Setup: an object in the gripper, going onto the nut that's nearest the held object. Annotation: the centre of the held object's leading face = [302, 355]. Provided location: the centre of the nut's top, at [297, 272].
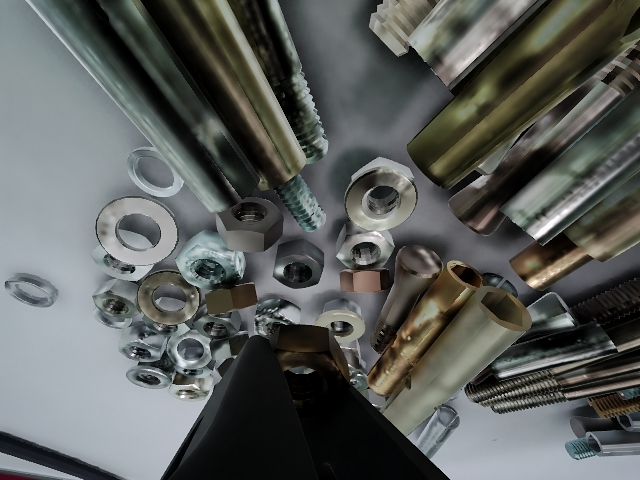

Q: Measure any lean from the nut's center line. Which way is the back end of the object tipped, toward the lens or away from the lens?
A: Toward the lens

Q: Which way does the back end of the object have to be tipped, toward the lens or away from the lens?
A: Away from the lens

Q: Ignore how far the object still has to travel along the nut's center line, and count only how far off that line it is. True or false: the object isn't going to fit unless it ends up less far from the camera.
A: False

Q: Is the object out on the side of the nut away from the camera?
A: No

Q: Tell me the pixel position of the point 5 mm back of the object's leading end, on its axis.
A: [301, 377]

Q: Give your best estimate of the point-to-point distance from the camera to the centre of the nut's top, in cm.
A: 7.7 cm

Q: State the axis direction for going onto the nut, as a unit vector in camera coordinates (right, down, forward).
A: [0.01, -0.63, 0.78]

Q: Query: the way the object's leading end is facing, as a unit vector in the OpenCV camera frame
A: [-0.02, -0.37, 0.93]

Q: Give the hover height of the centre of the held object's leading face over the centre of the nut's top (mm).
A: 24 mm

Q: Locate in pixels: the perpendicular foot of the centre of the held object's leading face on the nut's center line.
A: [289, 362]

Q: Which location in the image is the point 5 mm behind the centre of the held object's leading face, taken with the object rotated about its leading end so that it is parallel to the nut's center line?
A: [300, 382]
